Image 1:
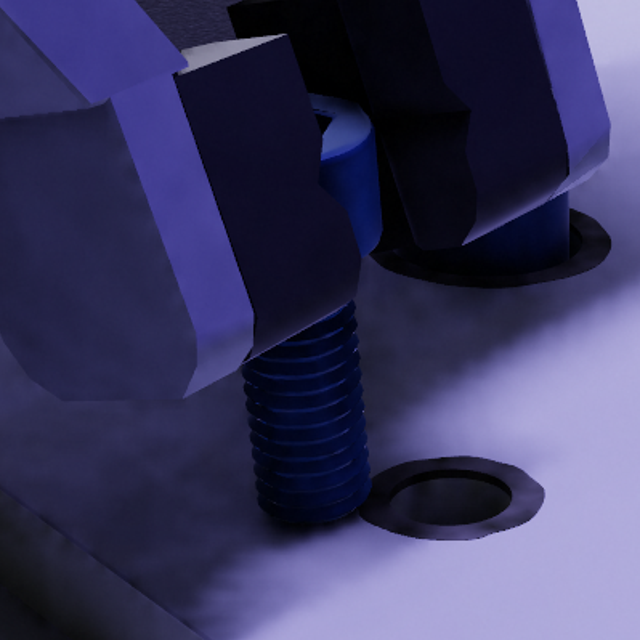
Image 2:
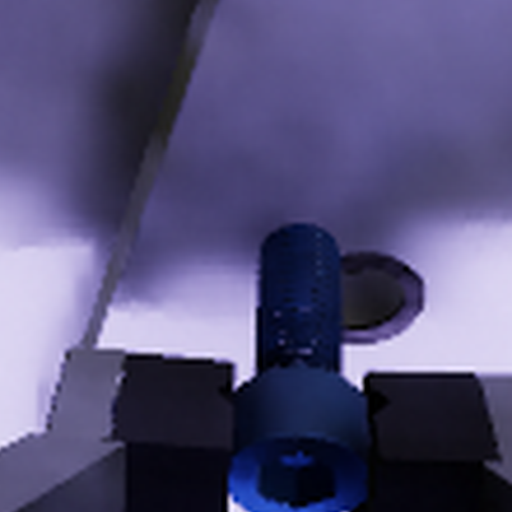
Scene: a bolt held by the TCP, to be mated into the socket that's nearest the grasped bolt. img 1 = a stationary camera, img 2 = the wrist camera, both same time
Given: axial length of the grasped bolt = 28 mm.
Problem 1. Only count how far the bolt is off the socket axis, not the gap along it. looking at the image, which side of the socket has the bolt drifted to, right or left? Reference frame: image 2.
left
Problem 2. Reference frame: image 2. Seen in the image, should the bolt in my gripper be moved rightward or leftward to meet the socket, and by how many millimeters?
Rightward, 6 mm
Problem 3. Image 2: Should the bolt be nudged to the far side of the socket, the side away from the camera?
Yes
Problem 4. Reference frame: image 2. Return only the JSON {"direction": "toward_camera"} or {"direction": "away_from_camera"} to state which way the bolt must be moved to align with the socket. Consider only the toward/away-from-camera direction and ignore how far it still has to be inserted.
{"direction": "away_from_camera"}
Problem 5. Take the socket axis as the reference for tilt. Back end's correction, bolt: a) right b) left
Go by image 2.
a
